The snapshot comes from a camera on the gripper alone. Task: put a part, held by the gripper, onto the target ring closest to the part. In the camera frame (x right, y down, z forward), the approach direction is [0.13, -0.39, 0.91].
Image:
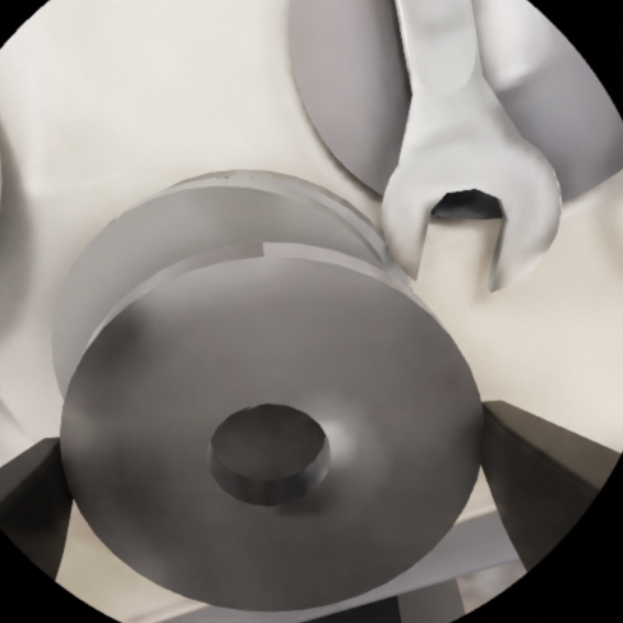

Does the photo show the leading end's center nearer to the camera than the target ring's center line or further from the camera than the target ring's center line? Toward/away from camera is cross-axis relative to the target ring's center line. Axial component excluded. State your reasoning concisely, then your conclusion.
Leading end at (267, 433), target ring at (226, 367)
Gap along the axis ≈ 14.4 mm
Pushed straight on, it lands at (271, 395)
Its miss has a component of 19.6 px further from the camera
Scale that way ≈ 4.3 px/mm
Offset = 19.6 / 4.3 = 4.6 mm
Answer: further
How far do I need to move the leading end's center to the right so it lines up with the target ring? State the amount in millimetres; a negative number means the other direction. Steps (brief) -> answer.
Leading end at (267, 433), target ring at (226, 367)
Gap along the axis ≈ 14.4 mm
Pushed straight on, it lands at (271, 395)
Its miss has a component of 49.2 px to the right
Scale that way ≈ 4.88 px/mm
Offset = 49.2 / 4.88 = 10.1 mm
Answer: -10.1
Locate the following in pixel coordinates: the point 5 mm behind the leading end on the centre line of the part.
(268, 448)
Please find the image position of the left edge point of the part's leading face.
(69, 407)
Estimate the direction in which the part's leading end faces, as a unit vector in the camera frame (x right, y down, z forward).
[0.04, -0.41, 0.91]
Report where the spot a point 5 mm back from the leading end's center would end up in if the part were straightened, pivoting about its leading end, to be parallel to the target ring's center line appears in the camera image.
(265, 448)
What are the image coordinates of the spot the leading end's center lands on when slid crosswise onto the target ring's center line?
(217, 402)
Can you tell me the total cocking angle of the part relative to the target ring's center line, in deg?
6 degrees
